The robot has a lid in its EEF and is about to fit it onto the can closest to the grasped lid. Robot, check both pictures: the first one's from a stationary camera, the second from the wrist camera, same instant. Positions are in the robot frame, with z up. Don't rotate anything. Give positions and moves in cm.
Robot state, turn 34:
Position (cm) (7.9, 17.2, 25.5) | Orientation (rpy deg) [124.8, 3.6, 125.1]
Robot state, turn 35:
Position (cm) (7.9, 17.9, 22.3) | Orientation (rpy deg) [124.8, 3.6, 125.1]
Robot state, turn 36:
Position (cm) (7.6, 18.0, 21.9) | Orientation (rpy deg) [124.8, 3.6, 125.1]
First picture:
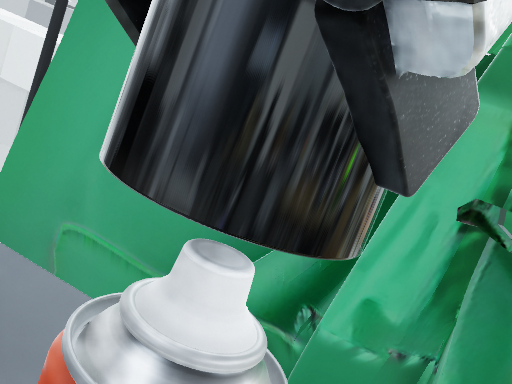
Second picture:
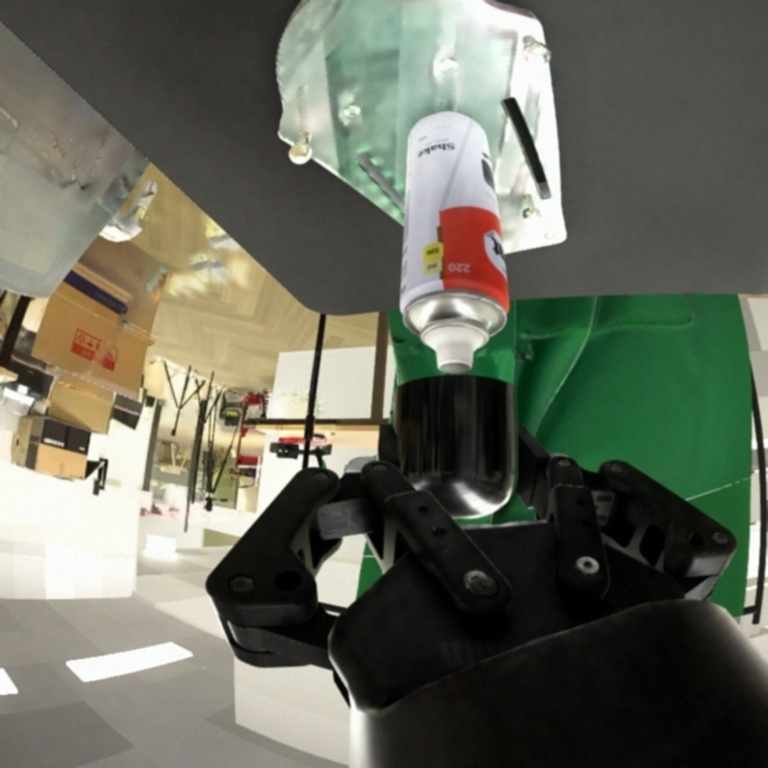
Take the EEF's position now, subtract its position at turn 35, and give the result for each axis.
(-0.3, 0.1, -0.4)
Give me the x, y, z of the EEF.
(7.6, 18.0, 21.9)
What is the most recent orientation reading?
[124.8, 3.6, 125.1]
